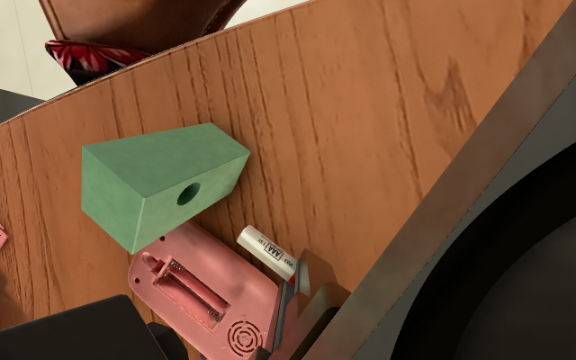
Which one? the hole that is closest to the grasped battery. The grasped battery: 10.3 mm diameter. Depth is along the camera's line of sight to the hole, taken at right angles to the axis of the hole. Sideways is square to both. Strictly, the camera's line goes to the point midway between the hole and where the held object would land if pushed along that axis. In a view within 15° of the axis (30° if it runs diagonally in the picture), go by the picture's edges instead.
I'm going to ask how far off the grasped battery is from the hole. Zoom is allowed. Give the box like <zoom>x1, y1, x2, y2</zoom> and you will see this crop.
<zoom>110, 120, 310, 320</zoom>
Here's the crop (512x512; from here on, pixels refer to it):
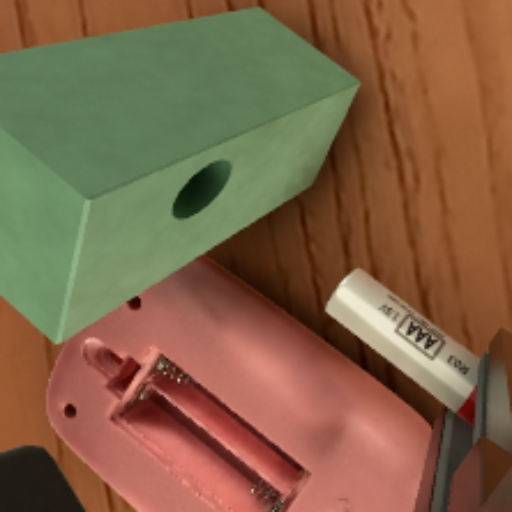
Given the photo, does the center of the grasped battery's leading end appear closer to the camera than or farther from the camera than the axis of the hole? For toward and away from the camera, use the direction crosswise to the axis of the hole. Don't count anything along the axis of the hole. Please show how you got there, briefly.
Leading end at [342, 288], hole at [203, 189]
Gap along the axis ≈ 33.8 mm
Pushed straight in, it lands at [213, 185]
Its miss has a component of 4.7 px farther from the camera
Scale that way ≈ 2.08 px/mm
Offset = 4.7 / 2.08 = 2.3 mm
Answer: Farther
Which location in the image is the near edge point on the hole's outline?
[189, 179]
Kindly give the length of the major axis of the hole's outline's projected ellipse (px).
79 px
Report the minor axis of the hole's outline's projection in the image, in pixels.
31 px
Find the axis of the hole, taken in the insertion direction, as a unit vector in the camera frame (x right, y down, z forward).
[-0.80, -0.59, 0.14]
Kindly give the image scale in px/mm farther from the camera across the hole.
2.1
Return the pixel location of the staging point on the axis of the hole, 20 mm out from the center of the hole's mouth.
[279, 251]
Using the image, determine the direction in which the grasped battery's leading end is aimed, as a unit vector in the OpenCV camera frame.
[-0.81, -0.56, 0.18]
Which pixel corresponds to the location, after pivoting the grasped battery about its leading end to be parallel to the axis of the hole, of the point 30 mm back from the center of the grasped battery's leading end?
[464, 387]
